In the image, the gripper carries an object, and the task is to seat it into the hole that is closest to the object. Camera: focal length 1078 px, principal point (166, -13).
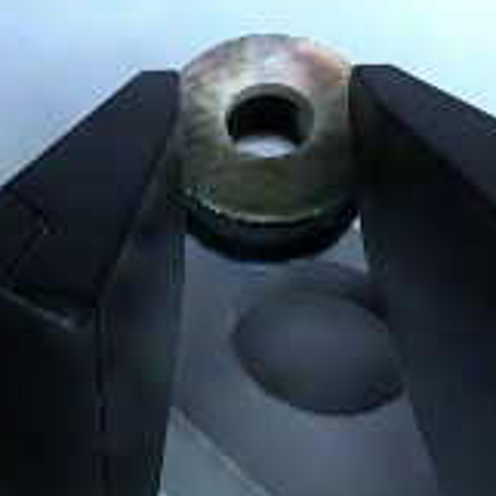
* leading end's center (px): (263, 177)
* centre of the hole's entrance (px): (323, 331)
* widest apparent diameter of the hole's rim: 198 px
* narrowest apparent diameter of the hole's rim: 152 px
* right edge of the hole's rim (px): (422, 351)
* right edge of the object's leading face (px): (366, 192)
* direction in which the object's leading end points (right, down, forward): [0.09, 0.64, 0.77]
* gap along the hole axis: 0.028 m
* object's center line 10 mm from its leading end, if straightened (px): (271, 107)

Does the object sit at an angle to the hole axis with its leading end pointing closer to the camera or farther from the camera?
farther

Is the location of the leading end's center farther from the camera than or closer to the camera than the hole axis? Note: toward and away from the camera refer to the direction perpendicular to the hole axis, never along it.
closer

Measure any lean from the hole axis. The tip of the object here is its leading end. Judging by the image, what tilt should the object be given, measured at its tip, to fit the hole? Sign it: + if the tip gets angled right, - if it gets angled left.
-3°

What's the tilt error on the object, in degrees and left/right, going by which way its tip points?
3° right
